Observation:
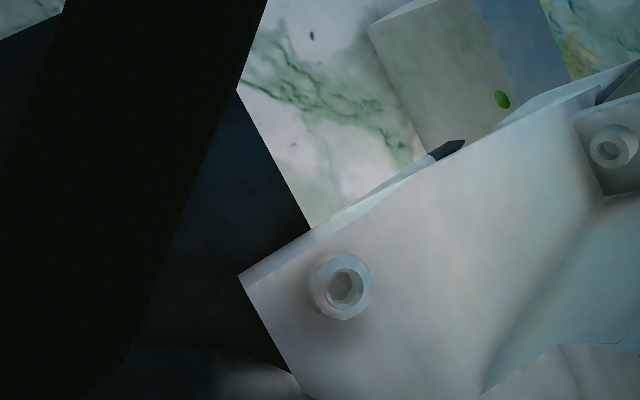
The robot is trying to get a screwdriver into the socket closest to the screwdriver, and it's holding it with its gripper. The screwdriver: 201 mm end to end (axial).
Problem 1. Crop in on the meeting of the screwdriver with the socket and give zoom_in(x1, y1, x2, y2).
zoom_in(410, 30, 580, 200)
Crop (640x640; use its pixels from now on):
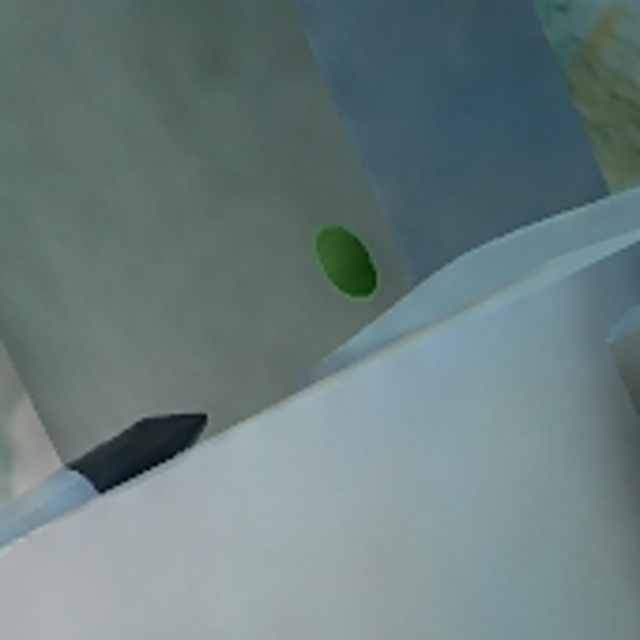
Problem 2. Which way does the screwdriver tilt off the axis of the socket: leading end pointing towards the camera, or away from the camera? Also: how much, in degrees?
10° away
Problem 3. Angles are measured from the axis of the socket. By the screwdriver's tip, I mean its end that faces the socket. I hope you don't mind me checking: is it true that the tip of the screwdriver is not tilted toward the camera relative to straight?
Yes
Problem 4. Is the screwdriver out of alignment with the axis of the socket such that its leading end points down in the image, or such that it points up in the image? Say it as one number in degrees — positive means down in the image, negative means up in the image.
1
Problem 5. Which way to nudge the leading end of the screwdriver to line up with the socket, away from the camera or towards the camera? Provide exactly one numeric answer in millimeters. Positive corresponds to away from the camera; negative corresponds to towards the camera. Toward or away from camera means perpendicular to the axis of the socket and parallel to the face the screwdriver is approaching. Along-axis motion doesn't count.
1
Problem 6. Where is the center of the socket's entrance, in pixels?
[346, 262]
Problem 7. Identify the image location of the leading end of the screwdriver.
[203, 417]
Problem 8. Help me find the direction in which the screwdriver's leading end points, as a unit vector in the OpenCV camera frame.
[0.76, -0.48, 0.43]
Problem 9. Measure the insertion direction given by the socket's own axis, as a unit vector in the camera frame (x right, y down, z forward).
[0.81, -0.53, 0.26]
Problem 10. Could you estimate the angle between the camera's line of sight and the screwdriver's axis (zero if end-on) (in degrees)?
51
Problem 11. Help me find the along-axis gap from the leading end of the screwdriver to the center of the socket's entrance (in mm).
20
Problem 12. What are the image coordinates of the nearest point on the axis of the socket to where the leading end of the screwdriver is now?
[172, 379]
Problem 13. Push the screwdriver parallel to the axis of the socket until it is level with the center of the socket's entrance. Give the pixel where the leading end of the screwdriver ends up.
[377, 299]
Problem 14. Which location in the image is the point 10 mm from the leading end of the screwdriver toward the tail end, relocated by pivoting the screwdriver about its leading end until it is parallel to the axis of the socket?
[111, 480]
